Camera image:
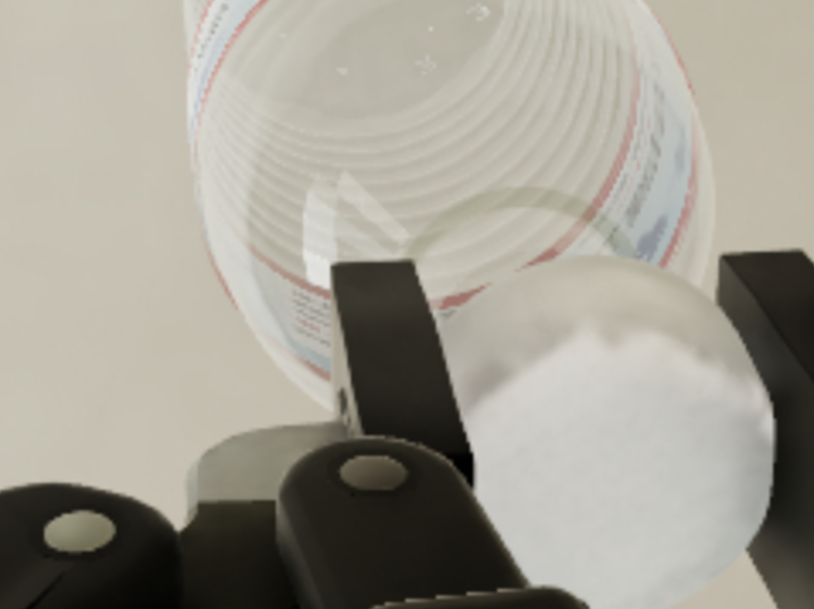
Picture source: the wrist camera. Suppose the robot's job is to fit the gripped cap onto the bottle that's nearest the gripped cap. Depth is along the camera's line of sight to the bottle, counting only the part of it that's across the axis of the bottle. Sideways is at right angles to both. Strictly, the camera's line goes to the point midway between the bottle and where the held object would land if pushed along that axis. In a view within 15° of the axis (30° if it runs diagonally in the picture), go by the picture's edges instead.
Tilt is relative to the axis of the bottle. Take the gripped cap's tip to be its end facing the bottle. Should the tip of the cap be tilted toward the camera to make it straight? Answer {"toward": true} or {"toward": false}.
{"toward": false}
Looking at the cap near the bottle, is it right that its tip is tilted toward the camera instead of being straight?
Yes
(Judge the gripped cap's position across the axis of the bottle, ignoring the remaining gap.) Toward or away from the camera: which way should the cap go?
Away from the camera
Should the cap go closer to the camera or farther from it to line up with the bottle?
Farther
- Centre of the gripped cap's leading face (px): (578, 409)
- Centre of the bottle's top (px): (536, 355)
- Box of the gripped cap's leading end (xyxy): [406, 252, 749, 556]
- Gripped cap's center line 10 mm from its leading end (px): (603, 473)
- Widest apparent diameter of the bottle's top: 229 px
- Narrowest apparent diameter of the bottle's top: 203 px
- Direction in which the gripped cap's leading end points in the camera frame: [-0.06, -0.39, 0.92]
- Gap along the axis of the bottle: 32 mm
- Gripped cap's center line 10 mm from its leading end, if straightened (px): (606, 464)
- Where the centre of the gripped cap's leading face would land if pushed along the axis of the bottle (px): (509, 268)
